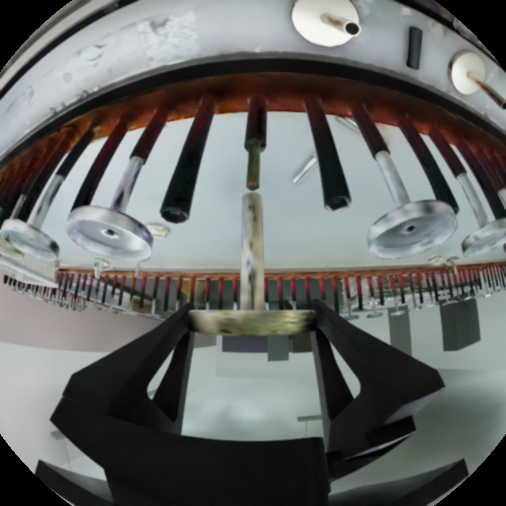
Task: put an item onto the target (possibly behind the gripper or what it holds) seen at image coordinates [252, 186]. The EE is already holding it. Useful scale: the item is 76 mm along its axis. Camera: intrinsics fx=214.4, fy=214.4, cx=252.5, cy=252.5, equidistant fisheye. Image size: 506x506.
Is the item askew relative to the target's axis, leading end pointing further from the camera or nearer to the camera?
nearer
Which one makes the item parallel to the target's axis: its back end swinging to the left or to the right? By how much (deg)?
left, 1°
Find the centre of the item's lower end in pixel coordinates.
(252, 197)
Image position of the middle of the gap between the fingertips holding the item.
(252, 310)
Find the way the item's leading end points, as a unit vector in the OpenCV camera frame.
[0.00, -0.96, 0.29]
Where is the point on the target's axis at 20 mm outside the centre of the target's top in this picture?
(252, 214)
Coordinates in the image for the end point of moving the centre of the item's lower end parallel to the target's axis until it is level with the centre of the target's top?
(252, 189)
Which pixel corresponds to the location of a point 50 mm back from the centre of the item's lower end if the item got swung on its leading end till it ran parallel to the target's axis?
(251, 278)
